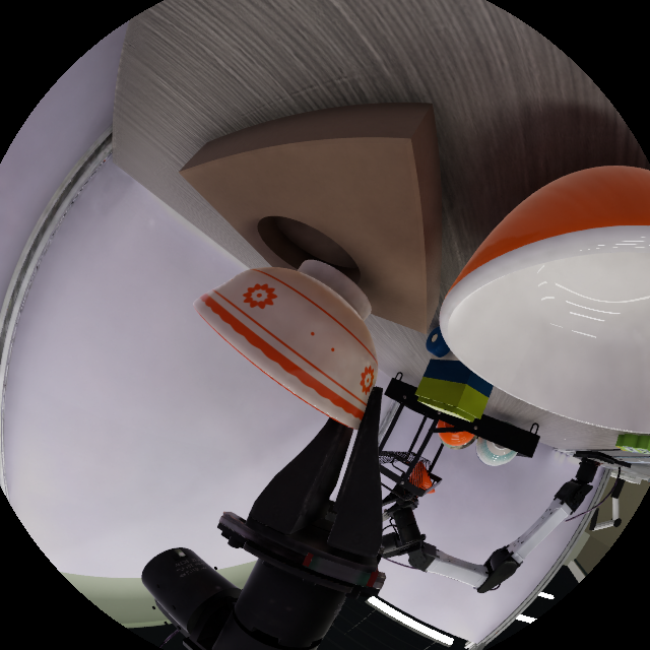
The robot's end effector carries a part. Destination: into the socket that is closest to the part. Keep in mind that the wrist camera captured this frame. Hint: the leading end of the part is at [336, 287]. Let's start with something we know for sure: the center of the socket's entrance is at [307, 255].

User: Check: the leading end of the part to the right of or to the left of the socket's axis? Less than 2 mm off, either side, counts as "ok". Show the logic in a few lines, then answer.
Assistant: Leading end at [336, 287], socket at [307, 255]
Gap along the axis ≈ 9.4 mm
Pushed straight in, it lands at [343, 275]
Its miss has a component of 41.6 px right
Scale that way ≈ 1.64 px/mm
Offset = 41.6 / 1.64 = 25.4 mm
Answer: Right
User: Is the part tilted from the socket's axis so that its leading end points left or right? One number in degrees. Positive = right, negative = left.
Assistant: 8
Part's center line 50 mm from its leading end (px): [285, 355]
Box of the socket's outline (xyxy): [257, 216, 360, 286]
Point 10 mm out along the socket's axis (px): [299, 268]
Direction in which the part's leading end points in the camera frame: [0.58, -0.79, 0.19]
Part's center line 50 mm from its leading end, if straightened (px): [296, 362]
